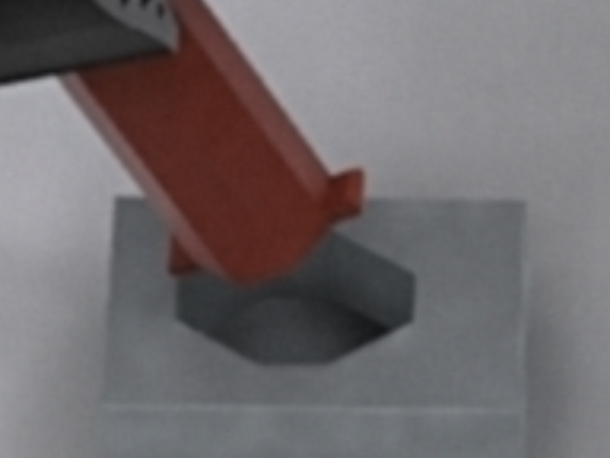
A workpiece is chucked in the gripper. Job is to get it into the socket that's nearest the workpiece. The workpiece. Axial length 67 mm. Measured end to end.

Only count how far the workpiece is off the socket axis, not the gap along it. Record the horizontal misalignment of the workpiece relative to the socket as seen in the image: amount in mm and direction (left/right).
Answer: 2.4 mm left

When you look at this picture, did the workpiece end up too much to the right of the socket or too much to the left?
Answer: left

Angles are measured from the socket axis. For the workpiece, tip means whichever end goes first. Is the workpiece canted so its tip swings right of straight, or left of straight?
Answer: Right

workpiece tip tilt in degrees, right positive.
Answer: 26

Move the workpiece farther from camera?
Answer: No

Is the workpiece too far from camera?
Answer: Yes

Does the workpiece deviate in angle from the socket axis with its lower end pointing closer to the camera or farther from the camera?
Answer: closer

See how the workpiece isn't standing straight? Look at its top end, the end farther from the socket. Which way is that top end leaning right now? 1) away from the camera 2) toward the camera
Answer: 1

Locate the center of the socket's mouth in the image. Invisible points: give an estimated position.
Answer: (294, 296)

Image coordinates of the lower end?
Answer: (273, 232)

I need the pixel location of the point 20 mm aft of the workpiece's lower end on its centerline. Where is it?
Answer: (201, 134)

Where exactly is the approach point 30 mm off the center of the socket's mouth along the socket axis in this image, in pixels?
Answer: (287, 156)

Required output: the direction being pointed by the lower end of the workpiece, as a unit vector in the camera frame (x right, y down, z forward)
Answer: [0.51, 0.63, 0.59]

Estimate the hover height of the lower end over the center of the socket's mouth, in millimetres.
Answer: 10.9

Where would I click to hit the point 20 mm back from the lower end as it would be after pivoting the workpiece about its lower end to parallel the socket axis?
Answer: (267, 137)

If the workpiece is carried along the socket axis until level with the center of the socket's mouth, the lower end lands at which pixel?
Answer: (276, 282)
